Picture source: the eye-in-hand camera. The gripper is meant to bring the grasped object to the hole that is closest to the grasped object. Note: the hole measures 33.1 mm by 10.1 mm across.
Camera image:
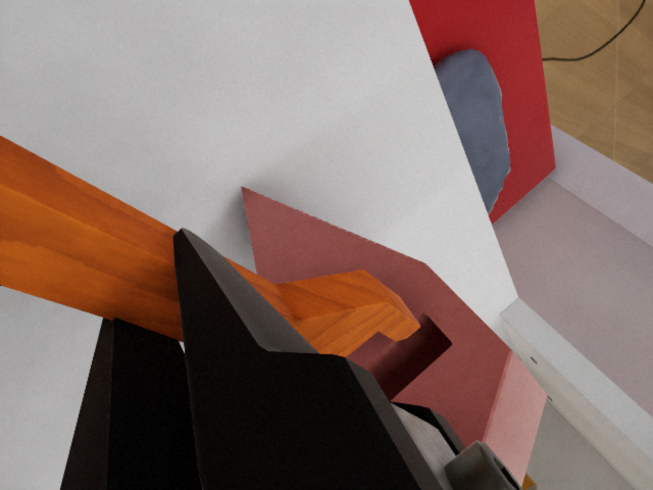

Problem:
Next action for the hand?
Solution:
Roll the grasped object 5.1° counterclockwise, as seen from its rear end. Then slide it straight in.

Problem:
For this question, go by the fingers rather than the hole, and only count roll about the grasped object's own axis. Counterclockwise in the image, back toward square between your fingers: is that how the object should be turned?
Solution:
Yes

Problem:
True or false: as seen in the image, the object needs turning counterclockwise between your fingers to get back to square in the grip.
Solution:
True
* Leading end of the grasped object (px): (349, 360)
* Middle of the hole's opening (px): (383, 377)
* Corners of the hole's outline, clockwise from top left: (319, 407), (424, 311), (453, 344), (342, 444)
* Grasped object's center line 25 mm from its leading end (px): (276, 328)
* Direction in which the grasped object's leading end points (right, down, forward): [0.50, 0.38, 0.78]
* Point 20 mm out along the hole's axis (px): (344, 356)
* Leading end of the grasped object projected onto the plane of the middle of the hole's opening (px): (384, 377)
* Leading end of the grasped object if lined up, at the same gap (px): (349, 359)
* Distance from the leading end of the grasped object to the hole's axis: 0 mm
